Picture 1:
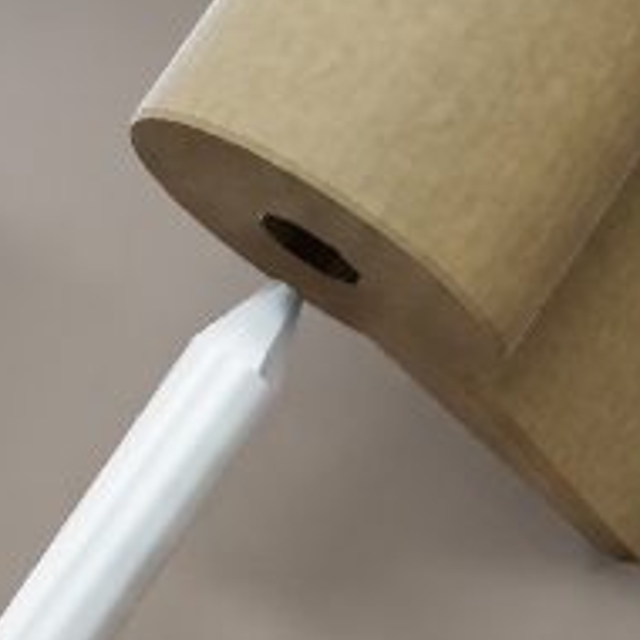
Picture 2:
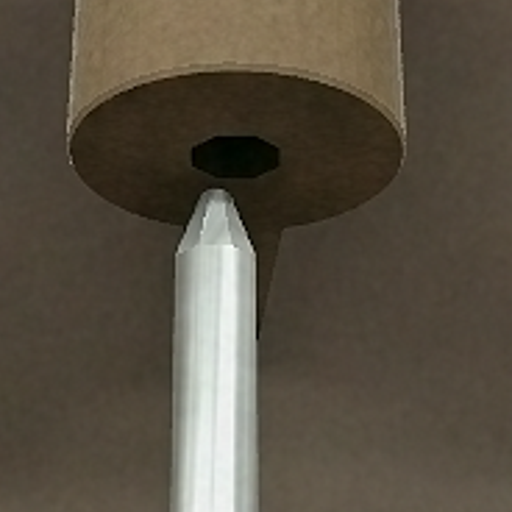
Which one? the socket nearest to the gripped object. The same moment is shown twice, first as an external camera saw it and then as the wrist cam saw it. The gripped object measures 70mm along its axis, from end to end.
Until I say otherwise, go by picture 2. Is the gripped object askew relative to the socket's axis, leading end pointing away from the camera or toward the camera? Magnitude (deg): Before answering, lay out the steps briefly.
If it were straight, the gripped object would be seen about 62° from end-on
It's seen about 62° from end-on
Its rear end leans 62 - 62 = 0°
=> 0°

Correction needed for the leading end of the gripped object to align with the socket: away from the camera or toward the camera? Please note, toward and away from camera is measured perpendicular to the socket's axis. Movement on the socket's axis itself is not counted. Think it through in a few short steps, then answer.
Picture 2: leading end at [215, 192], socket at [235, 157]
Picture 1: leading end at [290, 288], socket at [309, 248]
Let g be the gap along the axis, d the offset away from picture 2's camera, and s the offset to the right in picture 2
s ≈ -1.7 mm
In picture 2 it looks 3.2 mm out along the axis: 0.88 g + 0.48 d = 3.2
In picture 1 it looks 0.5 mm across the axis (right is positive): 0.74 d + 0.67 s = 0.5
Solving: g = 2.4 mm, d = 2.2 mm
=> Toward
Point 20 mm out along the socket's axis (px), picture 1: [146, 488]
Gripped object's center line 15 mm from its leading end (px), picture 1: [170, 464]
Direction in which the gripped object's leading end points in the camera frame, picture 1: [0.57, -0.80, 0.17]
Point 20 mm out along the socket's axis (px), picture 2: [234, 367]
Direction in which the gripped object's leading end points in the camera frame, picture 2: [0.03, -0.85, 0.53]
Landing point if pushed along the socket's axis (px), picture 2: [215, 169]
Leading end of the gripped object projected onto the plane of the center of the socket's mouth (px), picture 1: [309, 260]

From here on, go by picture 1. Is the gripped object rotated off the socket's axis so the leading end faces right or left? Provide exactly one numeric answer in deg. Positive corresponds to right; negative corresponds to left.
0
